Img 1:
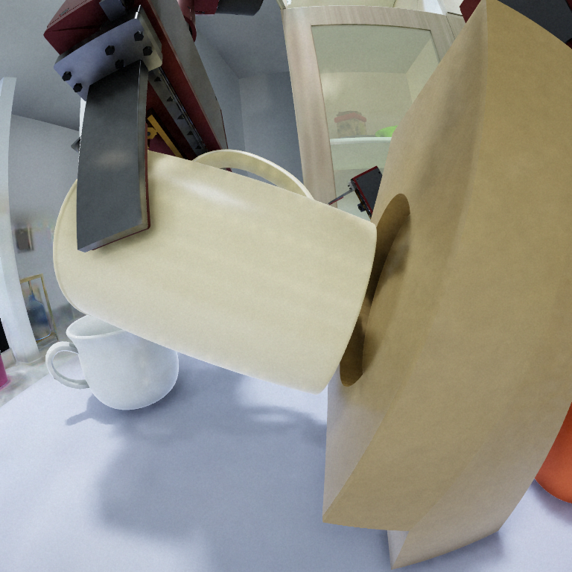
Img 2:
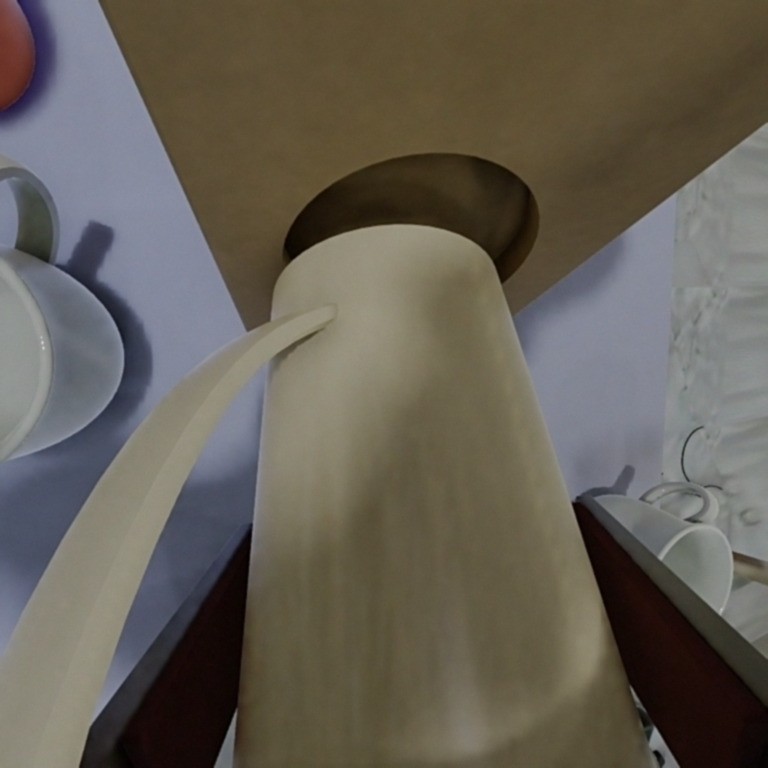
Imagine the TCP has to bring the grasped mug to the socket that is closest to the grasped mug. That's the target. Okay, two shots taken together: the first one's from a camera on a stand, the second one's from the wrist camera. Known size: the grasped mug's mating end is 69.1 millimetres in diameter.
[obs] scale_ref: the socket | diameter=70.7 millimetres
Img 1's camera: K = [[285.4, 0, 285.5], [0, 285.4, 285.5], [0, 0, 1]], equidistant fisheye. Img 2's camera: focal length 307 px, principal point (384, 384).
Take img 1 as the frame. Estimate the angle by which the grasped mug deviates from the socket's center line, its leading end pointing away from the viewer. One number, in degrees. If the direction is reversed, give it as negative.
-1
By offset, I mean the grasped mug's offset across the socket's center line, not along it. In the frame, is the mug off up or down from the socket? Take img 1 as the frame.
down
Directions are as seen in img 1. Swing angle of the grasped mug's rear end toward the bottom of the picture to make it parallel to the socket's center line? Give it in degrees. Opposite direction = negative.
2
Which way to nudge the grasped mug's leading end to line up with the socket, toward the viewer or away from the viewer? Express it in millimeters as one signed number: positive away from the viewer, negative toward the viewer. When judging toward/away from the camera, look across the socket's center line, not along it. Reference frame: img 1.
-7
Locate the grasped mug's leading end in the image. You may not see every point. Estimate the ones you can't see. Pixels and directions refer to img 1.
(344, 309)
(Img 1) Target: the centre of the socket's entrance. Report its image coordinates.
(370, 288)
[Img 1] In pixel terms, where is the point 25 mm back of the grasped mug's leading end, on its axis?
(283, 288)
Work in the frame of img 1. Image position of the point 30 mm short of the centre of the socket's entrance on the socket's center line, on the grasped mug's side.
(290, 265)
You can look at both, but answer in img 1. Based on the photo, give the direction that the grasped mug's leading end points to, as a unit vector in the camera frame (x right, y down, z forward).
[0.94, 0.32, -0.10]
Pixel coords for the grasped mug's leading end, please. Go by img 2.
(385, 306)
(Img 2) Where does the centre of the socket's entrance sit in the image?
(408, 270)
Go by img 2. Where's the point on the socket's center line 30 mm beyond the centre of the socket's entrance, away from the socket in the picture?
(422, 366)
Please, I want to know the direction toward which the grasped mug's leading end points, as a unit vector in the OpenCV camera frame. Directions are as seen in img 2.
[-0.10, -0.95, 0.29]
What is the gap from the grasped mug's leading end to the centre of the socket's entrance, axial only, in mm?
6 mm
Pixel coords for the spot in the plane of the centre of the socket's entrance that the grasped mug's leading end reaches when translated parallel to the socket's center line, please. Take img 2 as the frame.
(383, 290)
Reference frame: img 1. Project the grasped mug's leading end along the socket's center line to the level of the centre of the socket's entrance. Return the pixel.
(359, 313)
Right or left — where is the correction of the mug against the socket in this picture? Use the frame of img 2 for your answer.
Right
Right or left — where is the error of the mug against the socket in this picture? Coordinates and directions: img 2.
Left
